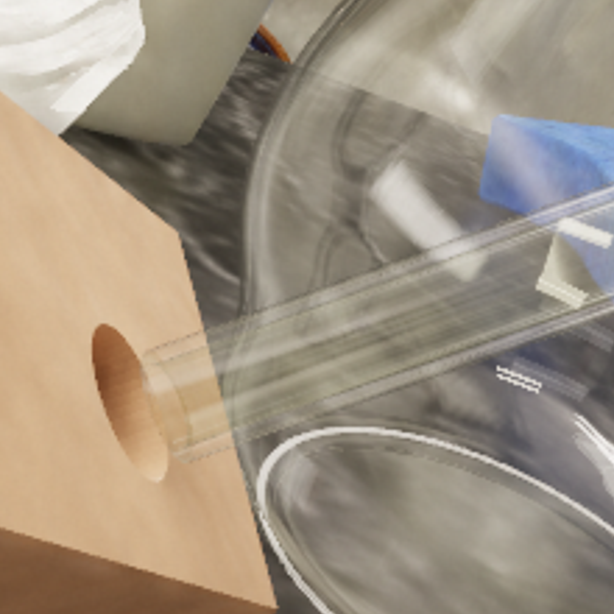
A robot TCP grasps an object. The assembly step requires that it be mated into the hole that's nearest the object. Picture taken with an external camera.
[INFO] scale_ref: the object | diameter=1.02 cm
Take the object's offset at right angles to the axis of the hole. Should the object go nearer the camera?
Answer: Yes
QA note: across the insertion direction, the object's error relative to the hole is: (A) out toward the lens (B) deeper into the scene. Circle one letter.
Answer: B
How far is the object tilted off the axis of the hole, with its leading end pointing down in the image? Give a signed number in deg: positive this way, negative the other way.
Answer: 0
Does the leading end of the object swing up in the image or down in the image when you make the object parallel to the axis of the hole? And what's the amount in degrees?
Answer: 0°
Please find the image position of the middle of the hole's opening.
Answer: (131, 402)
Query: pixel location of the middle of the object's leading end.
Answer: (165, 407)
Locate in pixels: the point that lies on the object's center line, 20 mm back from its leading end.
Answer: (382, 330)
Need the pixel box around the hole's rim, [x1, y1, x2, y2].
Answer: [91, 323, 168, 481]
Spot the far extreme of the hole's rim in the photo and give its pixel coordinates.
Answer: (155, 394)
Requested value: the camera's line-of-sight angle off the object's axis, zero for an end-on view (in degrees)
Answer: 72
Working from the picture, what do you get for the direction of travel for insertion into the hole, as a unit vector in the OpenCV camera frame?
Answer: [-0.92, 0.31, 0.23]
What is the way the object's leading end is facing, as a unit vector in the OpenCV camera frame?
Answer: [-0.92, 0.30, 0.23]
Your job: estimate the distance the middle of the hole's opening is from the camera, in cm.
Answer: 14.9 cm
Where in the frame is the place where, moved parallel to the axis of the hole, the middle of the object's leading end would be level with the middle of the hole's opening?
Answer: (148, 413)
